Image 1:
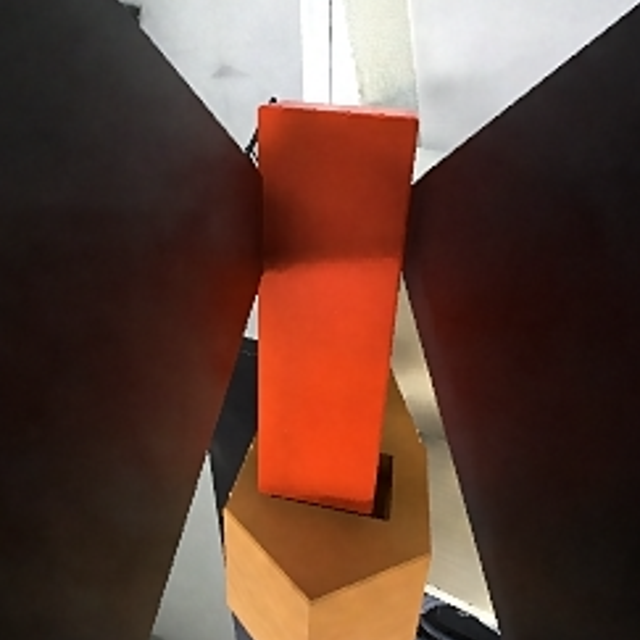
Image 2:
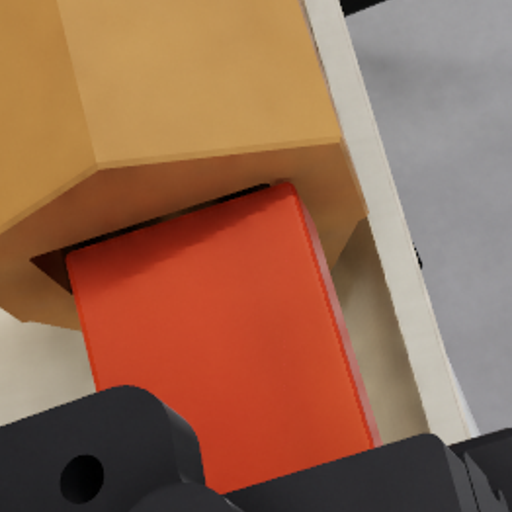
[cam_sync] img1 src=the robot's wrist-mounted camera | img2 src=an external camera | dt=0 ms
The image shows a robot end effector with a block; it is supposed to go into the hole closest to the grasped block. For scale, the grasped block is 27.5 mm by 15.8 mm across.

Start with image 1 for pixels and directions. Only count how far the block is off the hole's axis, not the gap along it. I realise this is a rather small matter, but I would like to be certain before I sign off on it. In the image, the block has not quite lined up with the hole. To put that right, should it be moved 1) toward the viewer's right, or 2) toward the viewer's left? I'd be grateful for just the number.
1
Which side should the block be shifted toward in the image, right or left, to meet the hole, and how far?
Right, 3.7 mm
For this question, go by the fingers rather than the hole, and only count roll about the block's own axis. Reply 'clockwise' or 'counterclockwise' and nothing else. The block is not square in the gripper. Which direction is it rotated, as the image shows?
clockwise
